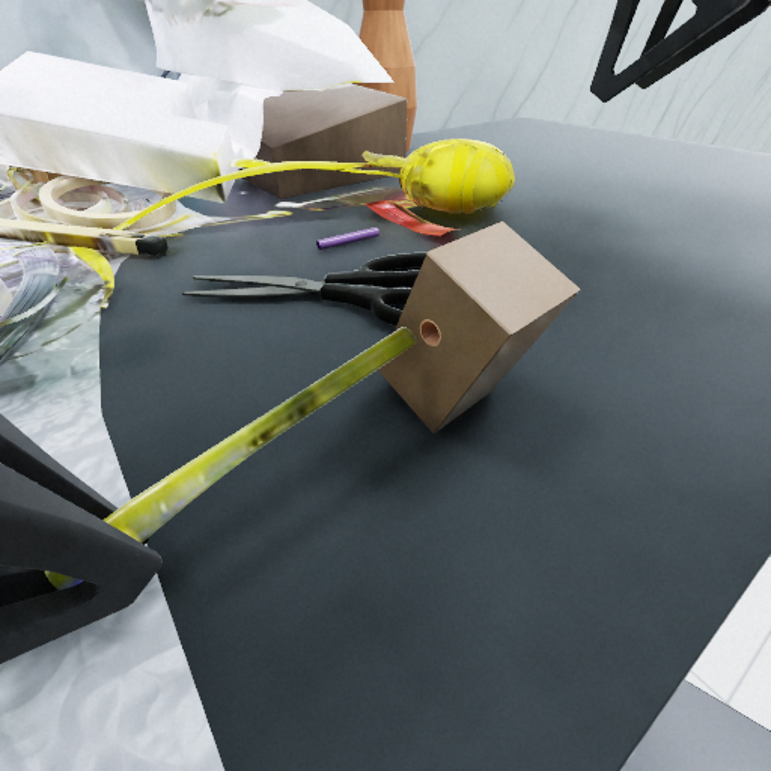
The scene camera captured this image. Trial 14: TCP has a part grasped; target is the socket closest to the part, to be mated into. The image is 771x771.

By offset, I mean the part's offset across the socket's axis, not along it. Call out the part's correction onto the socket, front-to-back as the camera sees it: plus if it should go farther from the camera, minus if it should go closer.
-5.4 mm
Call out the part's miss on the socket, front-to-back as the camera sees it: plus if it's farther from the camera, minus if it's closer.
+5.4 mm
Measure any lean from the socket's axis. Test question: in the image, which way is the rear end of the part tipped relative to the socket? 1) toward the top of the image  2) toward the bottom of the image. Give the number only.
2
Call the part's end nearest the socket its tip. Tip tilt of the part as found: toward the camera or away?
As found, the tip is tilted 6° toward the camera.
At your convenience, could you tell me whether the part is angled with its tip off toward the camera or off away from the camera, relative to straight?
Toward
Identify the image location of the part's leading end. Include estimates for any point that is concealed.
(410, 334)
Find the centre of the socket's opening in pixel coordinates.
(430, 333)
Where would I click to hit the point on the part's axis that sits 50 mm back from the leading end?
(291, 414)
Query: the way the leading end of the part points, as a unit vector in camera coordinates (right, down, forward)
[0.73, -0.53, 0.42]
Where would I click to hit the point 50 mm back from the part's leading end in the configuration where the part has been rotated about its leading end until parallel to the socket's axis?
(287, 400)
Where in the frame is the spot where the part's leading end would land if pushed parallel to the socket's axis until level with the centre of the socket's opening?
(417, 330)
